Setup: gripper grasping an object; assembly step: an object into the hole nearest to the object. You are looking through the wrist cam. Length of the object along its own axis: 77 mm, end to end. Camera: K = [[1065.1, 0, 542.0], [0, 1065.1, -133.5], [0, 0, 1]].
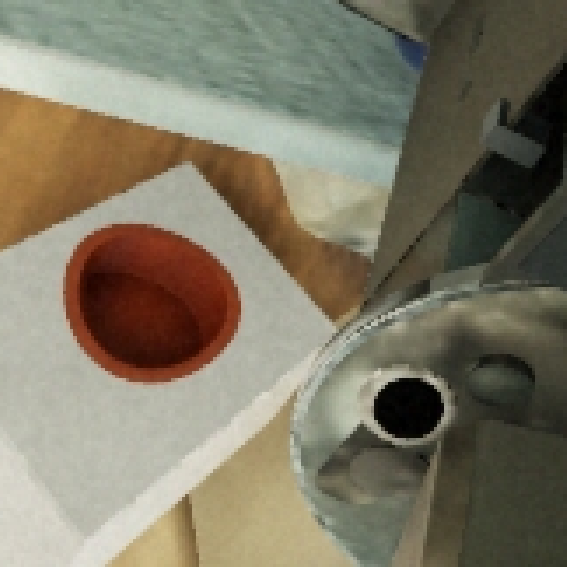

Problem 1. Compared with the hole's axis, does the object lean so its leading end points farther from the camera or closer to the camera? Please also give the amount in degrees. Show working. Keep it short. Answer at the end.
If it were straight, the object would be seen about 57° from end-on
It's seen about 64° from end-on
Its rear end leans 64 - 57 = 7° farther from the camera, so its leading end points closer to the camera
So: 7° closer

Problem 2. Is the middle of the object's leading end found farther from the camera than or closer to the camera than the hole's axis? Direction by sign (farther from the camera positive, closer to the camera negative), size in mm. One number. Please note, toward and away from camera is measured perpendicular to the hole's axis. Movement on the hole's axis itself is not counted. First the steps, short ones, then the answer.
Leading end at (420, 69), hole at (154, 298)
Gap along the axis ≈ 77.5 mm
Pushed straight in, it lands at (206, 361)
Its miss has a component of 22.6 px closer to the camera
Scale that way ≈ 4.62 px/mm
Offset = 22.6 / 4.62 = 4.9 mm
So: -4.9

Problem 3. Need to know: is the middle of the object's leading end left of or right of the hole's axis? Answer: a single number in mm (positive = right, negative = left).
14.6
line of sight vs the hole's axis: 41°
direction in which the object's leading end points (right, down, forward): [-0.53, 0.82, 0.23]
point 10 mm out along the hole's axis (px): (177, 265)
